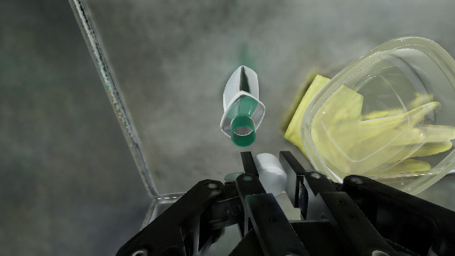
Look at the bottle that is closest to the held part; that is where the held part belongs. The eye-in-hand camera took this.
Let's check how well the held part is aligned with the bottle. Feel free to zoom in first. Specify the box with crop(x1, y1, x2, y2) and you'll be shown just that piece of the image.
crop(190, 110, 310, 230)
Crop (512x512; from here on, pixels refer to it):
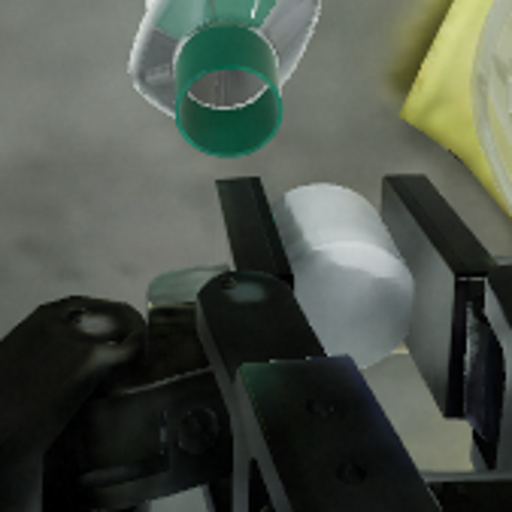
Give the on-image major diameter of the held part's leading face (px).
140 px
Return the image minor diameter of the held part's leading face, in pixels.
121 px
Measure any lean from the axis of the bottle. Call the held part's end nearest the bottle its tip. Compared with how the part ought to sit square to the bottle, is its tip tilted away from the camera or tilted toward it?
Away from the camera
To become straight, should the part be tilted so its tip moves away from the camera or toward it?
It should be tilted so its tip moves toward the camera.
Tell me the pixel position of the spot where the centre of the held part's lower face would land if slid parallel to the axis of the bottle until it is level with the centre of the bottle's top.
(298, 145)
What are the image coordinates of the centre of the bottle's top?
(228, 112)
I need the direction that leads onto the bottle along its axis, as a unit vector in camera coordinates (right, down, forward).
[0.02, -0.49, 0.87]
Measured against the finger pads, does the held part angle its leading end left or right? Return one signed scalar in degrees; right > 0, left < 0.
0
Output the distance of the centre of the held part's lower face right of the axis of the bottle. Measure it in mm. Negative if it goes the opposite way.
12
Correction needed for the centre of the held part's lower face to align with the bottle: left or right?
left
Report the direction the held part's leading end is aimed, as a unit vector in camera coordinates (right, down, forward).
[-0.07, -0.35, 0.94]
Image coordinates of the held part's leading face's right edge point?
(384, 235)
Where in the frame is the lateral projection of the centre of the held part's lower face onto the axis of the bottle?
(235, 210)
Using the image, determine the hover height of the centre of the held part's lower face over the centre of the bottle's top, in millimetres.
30 mm
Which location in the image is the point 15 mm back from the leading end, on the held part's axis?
(336, 297)
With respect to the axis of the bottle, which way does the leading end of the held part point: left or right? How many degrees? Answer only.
left, 6 degrees
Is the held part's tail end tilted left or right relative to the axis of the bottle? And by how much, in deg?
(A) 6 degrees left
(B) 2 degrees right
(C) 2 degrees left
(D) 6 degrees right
D
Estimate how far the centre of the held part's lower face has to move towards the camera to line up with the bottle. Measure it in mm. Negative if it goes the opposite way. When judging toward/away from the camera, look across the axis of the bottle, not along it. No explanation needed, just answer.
9
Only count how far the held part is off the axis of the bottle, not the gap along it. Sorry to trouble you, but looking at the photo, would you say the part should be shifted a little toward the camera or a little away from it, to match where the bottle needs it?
toward
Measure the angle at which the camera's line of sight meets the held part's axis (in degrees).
32 degrees
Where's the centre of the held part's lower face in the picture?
(315, 247)
